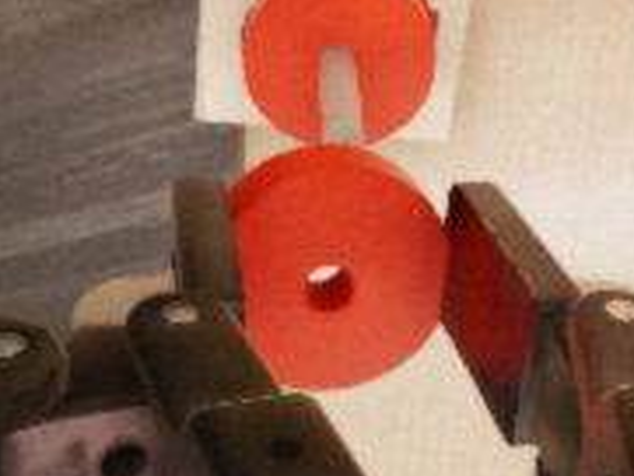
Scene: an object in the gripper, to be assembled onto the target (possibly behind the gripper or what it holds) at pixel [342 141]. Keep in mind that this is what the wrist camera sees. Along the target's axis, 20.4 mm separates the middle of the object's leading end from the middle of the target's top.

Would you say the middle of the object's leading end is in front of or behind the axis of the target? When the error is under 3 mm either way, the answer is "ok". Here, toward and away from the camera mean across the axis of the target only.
behind
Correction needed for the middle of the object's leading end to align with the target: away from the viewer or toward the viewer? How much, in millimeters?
toward, 9 mm
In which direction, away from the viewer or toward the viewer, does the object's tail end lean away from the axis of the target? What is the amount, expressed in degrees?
toward, 7°
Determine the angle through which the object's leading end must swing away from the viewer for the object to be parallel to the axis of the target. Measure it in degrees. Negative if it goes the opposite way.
-7
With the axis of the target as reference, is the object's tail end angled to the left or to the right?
right
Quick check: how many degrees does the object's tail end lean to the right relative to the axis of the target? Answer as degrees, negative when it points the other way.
10
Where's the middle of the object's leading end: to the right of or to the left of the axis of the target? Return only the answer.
left
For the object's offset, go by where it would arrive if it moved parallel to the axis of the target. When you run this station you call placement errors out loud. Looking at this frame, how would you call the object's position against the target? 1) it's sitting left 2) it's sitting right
1
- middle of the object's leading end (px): (321, 255)
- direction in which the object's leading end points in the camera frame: [-0.09, -0.45, 0.89]
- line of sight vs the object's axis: 28°
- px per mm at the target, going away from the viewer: 5.4
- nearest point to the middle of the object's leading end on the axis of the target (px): (347, 205)
